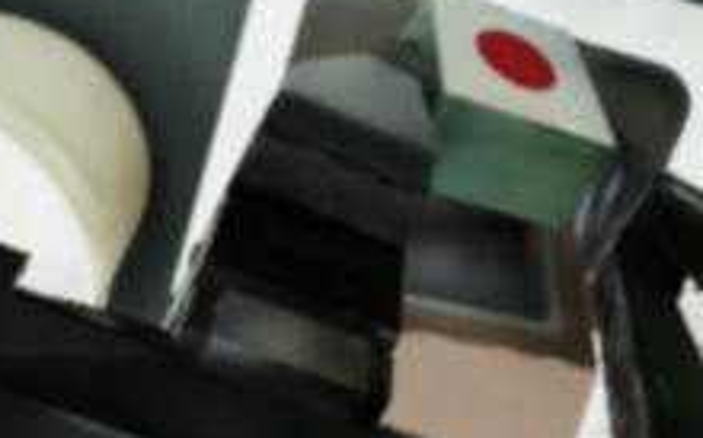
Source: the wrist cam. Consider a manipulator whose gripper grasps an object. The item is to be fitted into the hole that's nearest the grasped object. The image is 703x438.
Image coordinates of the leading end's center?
[469, 139]
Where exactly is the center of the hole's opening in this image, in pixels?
[463, 236]
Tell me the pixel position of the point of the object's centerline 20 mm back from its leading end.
[512, 65]
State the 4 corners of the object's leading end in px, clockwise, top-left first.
[386, 56], [529, 104], [566, 235], [390, 184]
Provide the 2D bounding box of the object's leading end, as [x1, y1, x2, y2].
[386, 56, 566, 235]
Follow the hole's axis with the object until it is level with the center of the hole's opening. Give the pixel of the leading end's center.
[436, 258]
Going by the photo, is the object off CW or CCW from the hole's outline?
It's off 9.4° CCW.
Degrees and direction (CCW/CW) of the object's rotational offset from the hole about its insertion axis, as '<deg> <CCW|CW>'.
9.4 CCW
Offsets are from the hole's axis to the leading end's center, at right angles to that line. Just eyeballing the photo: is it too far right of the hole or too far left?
It's too far left.
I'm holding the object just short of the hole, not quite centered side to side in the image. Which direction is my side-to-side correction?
Rightward.
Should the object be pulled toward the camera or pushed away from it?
pushed
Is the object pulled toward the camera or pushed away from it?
pulled
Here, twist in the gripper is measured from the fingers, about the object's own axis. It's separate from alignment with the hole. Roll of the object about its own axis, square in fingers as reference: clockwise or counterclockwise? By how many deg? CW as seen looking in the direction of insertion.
Counterclockwise, 9.1°
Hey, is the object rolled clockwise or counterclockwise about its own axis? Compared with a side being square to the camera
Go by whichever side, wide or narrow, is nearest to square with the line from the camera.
Counterclockwise
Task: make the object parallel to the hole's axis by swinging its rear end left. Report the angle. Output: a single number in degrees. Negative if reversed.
+12.9
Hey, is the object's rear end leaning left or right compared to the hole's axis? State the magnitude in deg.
Right, 12.9°
